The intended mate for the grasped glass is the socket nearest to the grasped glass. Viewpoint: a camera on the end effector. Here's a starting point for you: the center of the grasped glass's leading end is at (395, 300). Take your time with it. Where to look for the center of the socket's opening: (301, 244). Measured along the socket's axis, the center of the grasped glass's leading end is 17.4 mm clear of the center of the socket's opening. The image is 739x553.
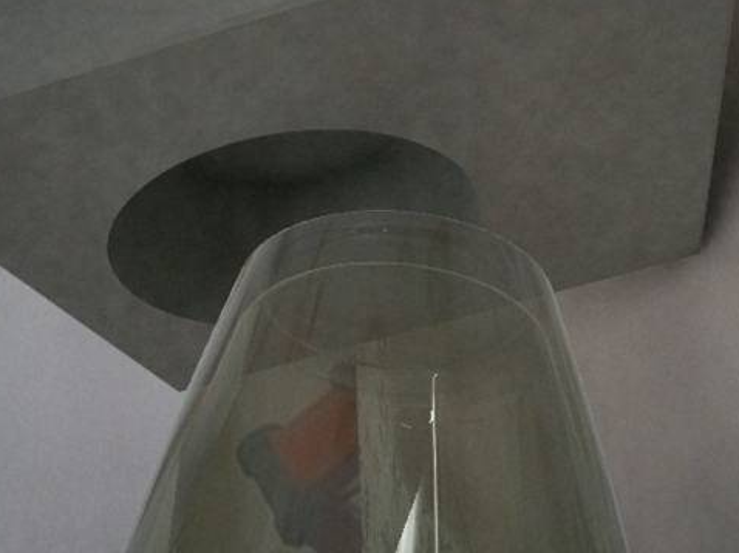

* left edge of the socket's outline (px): (115, 275)
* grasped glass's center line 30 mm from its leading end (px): (383, 479)
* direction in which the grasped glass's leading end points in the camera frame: [0.07, -0.72, 0.69]
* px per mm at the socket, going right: 5.3
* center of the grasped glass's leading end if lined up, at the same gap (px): (311, 329)
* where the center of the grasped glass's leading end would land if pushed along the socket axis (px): (379, 216)
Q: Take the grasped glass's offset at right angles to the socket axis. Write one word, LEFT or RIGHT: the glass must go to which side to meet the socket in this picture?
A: LEFT
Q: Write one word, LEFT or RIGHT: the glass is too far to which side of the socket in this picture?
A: RIGHT
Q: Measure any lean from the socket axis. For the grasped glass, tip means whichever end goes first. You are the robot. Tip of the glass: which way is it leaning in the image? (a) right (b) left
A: a
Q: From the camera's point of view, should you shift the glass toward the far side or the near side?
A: The far side
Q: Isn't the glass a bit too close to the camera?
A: Yes
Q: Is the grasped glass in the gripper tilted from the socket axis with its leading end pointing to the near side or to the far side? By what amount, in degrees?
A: far side, 5 deg
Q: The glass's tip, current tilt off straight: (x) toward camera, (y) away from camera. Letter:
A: y
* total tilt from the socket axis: 14 deg
